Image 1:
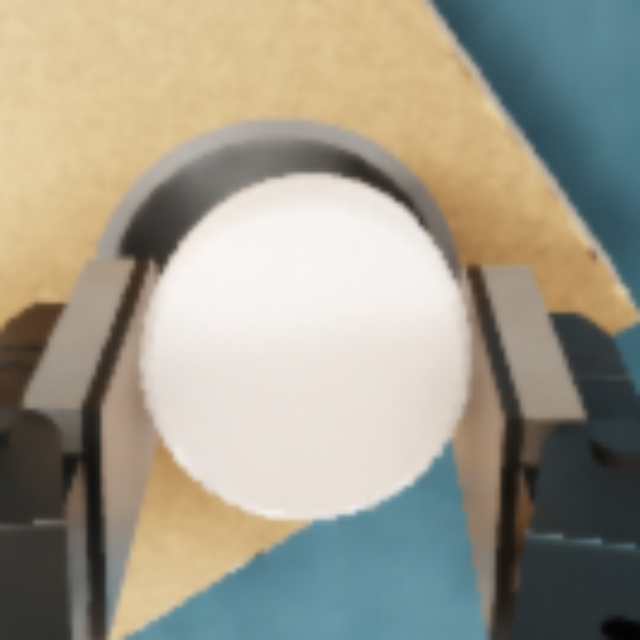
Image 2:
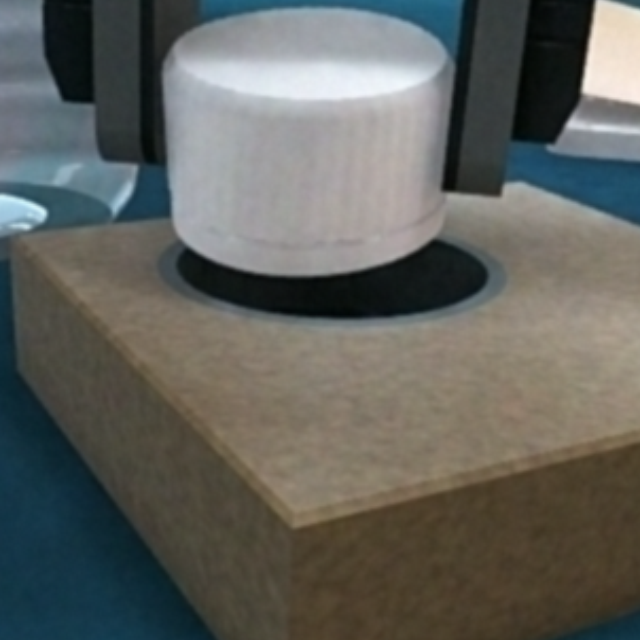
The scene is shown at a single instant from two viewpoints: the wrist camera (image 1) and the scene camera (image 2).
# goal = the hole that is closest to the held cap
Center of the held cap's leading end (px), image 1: [304, 318]
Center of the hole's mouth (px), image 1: [275, 294]
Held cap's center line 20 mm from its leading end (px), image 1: [303, 362]
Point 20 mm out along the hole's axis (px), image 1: [272, 371]
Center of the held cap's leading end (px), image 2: [308, 214]
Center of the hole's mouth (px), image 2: [332, 265]
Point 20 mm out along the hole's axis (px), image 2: [340, 98]
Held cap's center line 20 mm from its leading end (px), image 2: [311, 51]
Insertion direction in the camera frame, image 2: [-0.04, 0.93, 0.38]
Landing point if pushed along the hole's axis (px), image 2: [306, 262]
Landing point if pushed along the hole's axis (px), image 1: [304, 297]
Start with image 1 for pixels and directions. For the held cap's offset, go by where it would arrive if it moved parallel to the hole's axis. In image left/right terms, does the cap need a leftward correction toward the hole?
Yes
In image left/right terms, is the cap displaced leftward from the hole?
No
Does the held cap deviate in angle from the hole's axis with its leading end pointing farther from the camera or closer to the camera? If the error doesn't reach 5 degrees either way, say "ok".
Farther
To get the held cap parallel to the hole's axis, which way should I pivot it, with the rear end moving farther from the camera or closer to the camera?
Farther
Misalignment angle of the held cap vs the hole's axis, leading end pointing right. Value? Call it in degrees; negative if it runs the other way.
1
